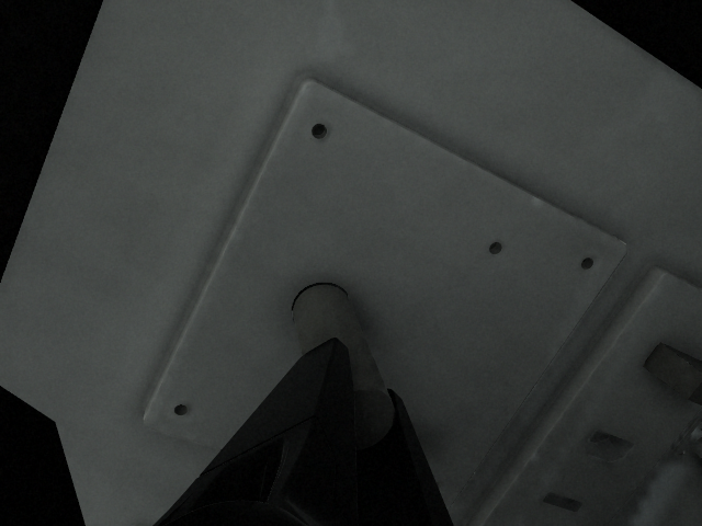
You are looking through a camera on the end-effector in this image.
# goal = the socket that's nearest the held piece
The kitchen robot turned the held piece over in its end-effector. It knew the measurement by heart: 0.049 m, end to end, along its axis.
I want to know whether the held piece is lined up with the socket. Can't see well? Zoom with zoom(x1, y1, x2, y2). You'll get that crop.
zoom(220, 260, 420, 460)
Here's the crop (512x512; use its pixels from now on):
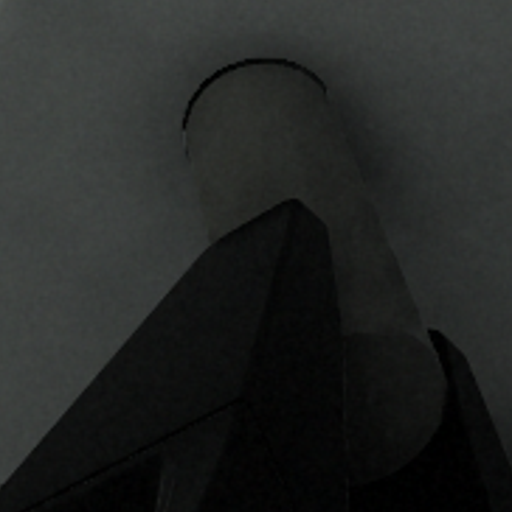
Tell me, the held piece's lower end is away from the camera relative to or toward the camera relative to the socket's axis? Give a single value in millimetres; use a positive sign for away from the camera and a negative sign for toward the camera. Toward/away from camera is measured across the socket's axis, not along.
-2.2
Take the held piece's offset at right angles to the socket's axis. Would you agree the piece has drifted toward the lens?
Yes
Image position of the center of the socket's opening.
(260, 128)
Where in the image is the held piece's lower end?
(259, 128)
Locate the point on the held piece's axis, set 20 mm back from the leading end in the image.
(290, 224)
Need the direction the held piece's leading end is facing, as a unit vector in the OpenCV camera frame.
[-0.19, -0.39, 0.90]
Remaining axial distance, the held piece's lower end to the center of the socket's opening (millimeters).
3.9 mm
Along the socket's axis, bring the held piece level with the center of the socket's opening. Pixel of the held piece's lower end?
(255, 112)
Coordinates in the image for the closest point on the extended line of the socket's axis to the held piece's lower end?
(265, 145)
